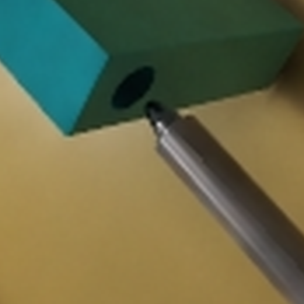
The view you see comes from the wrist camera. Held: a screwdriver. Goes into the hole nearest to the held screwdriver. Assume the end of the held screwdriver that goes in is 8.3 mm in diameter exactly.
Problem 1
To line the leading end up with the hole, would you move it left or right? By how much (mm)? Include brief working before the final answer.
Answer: Leading end at (147, 102), hole at (133, 88)
Gap along the axis ≈ 3.4 mm
Pushed straight in, it lands at (134, 88)
Its miss has a component of 0.2 px right
Scale that way ≈ 6.13 px/mm
Offset = 0.2 / 6.13 = 0.0 mm
Final answer: 0.0 mm
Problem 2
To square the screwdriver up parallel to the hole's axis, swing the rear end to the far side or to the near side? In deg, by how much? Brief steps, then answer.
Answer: Leading end at (147, 102)
30 mm back along its center line: (273, 242)
If it were straight, that would be at (277, 234)
The difference has a component of 2.9 px to the far side
At about 1.64 px/mm, that's 2.9 / 1.64 = 1.8 mm
Its rear end leans asin(1.8 / 30) = 3° that way, so its leading end points to the near side
Final answer: Near side, 3°
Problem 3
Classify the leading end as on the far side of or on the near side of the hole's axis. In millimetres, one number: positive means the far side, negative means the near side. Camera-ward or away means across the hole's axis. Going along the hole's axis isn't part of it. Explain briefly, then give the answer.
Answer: Leading end at (147, 102), hole at (133, 88)
Gap along the axis ≈ 3.4 mm
Pushed straight in, it lands at (134, 88)
Its miss has a component of 1.1 px to the far side
Scale that way ≈ 2.77 px/mm
Offset = 1.1 / 2.77 = 0.4 mm
Final answer: 0.4
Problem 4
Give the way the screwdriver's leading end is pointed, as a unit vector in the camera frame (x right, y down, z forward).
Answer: [-0.65, -0.61, 0.44]
